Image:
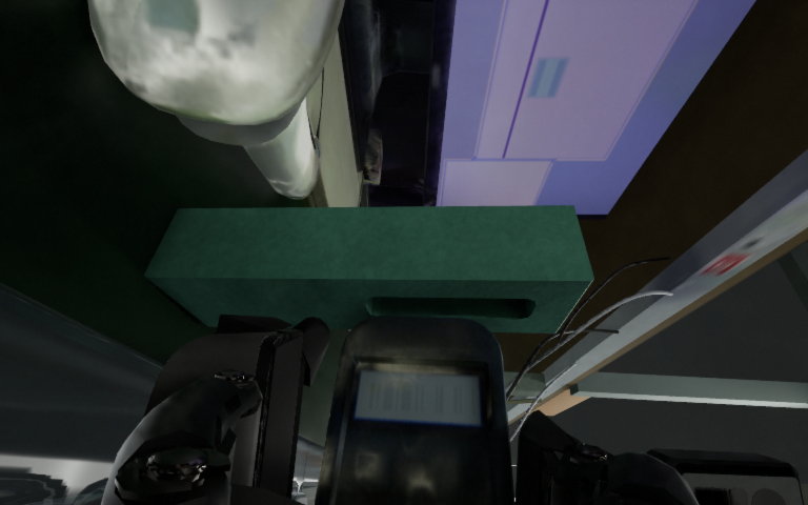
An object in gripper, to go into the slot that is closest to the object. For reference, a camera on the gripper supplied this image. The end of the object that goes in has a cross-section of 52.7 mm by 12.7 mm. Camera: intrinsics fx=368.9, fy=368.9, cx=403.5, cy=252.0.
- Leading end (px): [422, 320]
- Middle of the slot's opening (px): [448, 308]
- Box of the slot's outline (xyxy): [362, 296, 539, 319]
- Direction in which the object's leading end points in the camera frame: [0.07, -0.81, 0.58]
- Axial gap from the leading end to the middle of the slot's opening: 1 mm
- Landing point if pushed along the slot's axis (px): [422, 318]
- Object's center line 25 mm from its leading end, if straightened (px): [420, 393]
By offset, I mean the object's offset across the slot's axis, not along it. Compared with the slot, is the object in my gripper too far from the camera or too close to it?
It's too far from the camera.
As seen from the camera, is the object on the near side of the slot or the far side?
far
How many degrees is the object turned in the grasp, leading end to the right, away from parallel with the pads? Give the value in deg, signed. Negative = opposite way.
-1
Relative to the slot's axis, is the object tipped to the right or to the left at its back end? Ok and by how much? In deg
Left, 1 degree
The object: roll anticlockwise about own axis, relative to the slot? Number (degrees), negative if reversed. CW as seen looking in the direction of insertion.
1
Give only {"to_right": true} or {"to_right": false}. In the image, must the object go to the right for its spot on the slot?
{"to_right": true}
